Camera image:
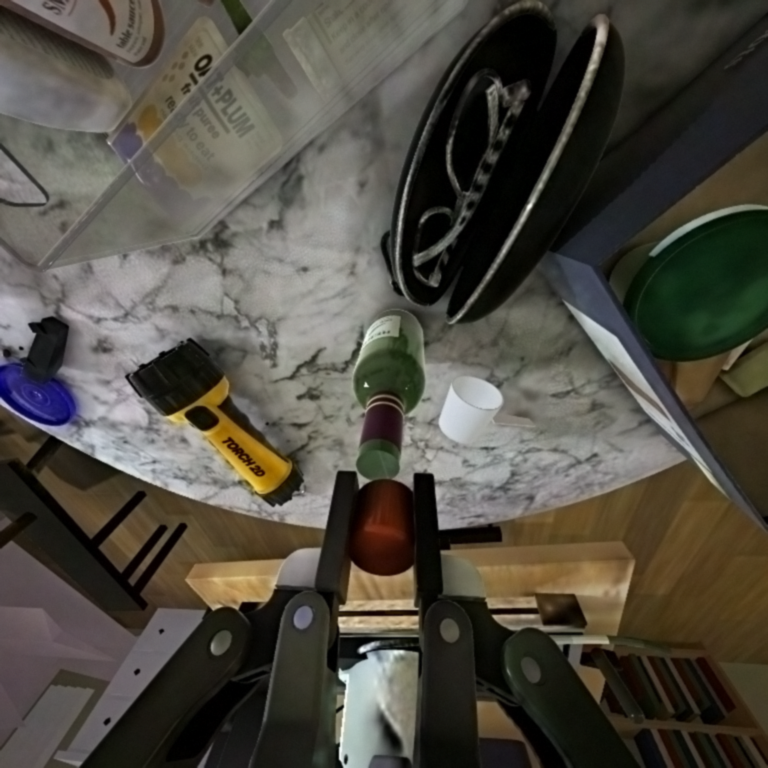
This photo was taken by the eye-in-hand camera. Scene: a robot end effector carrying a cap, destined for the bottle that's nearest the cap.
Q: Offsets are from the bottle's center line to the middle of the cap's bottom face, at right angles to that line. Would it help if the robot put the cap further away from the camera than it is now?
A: Yes

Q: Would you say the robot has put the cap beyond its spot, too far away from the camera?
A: No

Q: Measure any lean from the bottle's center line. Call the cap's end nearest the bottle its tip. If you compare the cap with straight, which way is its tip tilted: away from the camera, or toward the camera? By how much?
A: Away from the camera, 8 degrees

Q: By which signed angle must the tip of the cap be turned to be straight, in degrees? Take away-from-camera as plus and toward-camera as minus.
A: -8°

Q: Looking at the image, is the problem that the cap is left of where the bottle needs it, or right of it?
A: It's right of it.

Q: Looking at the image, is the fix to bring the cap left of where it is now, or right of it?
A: The fix is to bring it left.
